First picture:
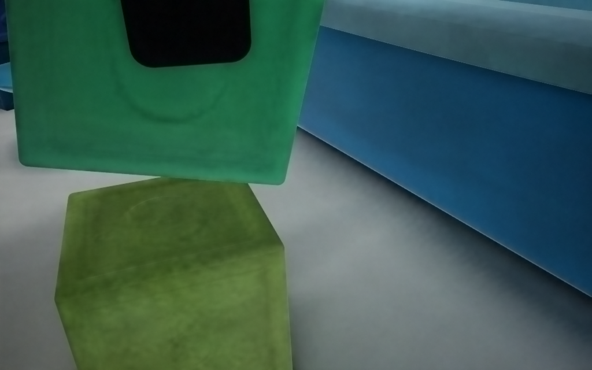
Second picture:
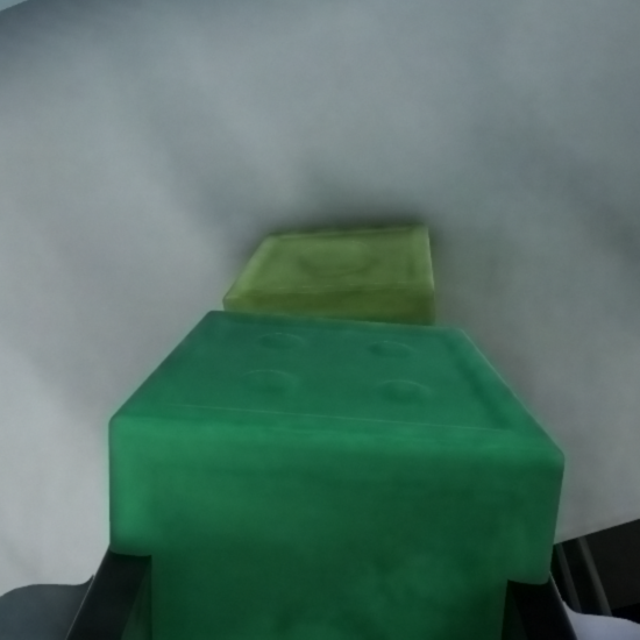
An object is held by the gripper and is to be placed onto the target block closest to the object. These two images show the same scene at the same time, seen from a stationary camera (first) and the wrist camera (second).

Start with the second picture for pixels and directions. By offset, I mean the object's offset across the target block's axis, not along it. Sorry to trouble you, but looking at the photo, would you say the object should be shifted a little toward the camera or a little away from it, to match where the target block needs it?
away
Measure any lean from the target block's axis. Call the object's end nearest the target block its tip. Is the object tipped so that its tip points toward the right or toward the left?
Its tip points toward the left.
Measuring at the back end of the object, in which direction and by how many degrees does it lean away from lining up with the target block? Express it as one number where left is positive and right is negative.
-4°
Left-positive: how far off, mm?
-0.8 mm
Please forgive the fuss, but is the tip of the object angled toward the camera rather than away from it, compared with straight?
No
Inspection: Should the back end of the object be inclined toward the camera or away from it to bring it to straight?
The back end should be inclined 13° away from the camera.
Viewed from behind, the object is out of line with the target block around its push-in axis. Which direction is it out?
Clockwise
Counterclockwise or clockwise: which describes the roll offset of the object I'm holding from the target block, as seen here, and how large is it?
Clockwise, 10°.
